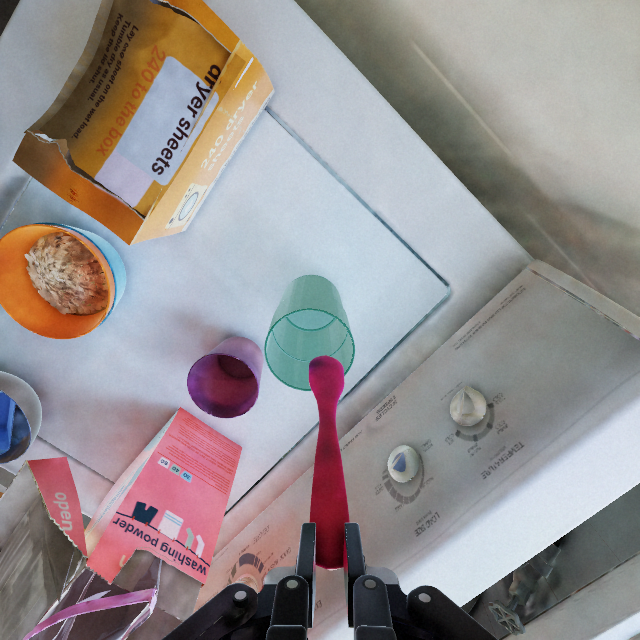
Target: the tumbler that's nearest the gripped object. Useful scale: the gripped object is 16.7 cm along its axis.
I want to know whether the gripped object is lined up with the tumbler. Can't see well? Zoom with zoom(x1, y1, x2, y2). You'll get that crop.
zoom(240, 250, 420, 430)
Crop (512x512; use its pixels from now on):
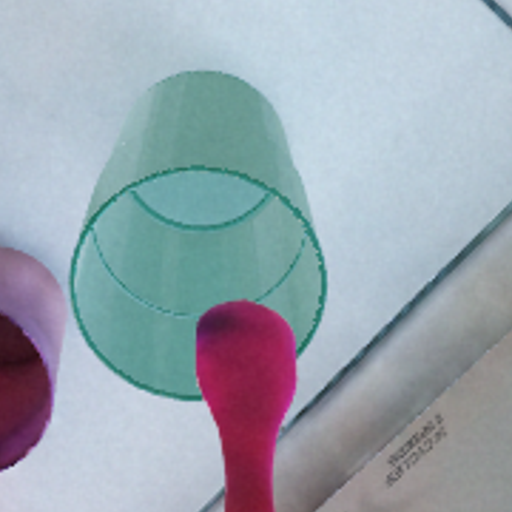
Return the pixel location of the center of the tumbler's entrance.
(198, 289)
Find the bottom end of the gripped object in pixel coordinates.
(244, 303)
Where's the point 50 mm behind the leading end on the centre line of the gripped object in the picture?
(248, 415)
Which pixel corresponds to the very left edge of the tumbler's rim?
(75, 291)
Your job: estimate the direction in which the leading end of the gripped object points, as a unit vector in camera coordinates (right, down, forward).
[0.00, -0.48, 0.88]
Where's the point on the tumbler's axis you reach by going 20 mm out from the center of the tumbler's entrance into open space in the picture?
(197, 318)
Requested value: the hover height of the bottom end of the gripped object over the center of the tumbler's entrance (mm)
10.8 mm
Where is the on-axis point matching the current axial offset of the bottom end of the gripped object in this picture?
(197, 304)
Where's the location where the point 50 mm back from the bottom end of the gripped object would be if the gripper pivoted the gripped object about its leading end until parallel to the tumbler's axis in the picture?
(250, 390)
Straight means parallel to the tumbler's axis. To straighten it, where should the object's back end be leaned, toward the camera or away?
It should be leaned toward the camera.
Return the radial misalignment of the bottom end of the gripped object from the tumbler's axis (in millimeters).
13.7 mm
